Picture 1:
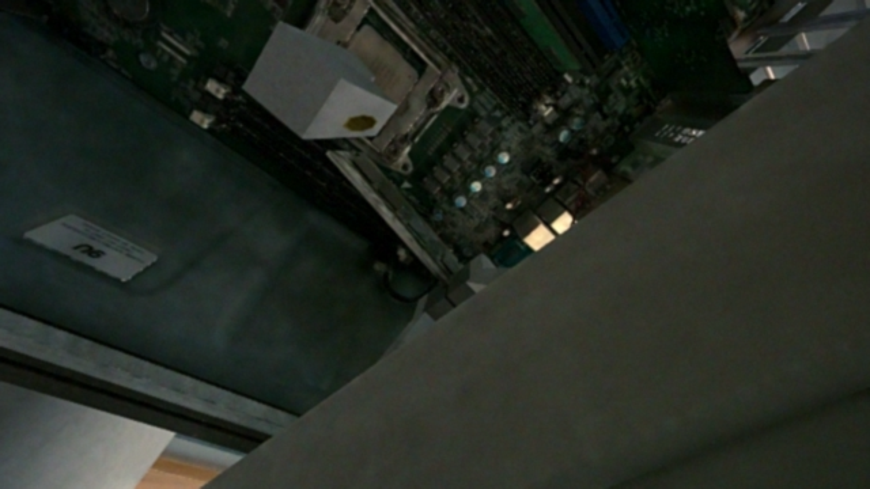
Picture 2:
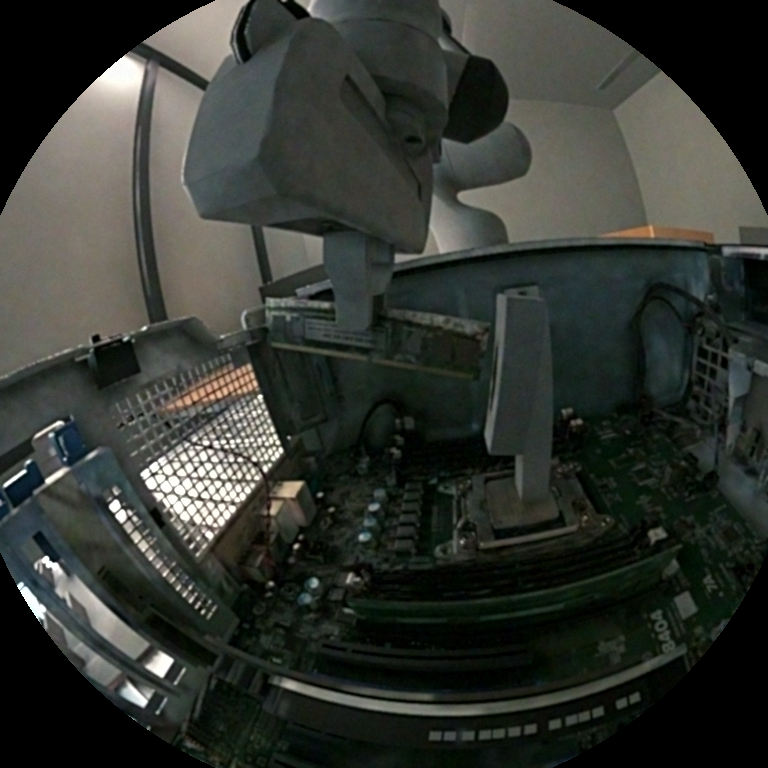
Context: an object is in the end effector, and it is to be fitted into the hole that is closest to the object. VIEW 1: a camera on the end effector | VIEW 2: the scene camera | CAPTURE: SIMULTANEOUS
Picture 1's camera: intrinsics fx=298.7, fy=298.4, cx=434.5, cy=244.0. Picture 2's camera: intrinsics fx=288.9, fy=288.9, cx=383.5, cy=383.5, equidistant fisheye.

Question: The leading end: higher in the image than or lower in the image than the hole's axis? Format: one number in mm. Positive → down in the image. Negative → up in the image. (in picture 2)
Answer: -13.4
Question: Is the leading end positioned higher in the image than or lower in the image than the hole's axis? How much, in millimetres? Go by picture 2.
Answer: higher, 13.4 mm
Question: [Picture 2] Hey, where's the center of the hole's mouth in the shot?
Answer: (494, 380)
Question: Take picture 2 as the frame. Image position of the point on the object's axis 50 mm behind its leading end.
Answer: (391, 337)
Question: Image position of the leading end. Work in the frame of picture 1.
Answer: (347, 153)
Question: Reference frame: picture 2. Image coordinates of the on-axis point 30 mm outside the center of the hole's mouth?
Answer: (434, 378)
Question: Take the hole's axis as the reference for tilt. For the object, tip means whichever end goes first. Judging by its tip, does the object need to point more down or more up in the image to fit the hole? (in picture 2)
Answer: up
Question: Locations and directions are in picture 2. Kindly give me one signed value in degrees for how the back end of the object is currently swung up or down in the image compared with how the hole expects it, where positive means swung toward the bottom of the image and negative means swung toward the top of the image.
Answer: -8°
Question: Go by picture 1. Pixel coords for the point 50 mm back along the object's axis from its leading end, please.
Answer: (436, 253)
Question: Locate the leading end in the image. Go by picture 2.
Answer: (484, 353)
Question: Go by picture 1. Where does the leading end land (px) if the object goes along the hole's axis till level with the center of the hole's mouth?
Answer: (338, 144)
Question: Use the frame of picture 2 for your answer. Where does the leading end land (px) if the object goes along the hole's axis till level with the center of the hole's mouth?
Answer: (492, 353)
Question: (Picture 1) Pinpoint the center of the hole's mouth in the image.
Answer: (363, 123)
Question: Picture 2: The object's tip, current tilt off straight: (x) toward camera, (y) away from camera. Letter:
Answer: x
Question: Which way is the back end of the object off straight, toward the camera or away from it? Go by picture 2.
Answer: Away from the camera, by 4°.
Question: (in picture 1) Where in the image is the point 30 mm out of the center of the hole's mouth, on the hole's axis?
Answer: (421, 175)
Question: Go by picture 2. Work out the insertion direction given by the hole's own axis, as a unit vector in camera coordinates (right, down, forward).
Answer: [0.98, 0.03, -0.17]
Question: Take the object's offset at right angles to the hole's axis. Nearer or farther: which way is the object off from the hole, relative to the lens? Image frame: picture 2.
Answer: Farther
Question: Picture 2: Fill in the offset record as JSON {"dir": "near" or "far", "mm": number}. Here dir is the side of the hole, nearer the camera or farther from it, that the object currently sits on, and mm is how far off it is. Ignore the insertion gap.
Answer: {"dir": "far", "mm": 6.1}
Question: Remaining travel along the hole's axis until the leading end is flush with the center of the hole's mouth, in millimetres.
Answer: 4.3 mm
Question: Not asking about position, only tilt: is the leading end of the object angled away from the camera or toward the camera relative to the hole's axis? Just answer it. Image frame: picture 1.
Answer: away
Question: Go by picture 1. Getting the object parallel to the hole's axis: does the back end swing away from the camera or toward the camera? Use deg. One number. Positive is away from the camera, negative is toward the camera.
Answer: 5
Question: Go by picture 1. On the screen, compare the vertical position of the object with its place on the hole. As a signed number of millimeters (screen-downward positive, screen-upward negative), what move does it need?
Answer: -12.1 mm
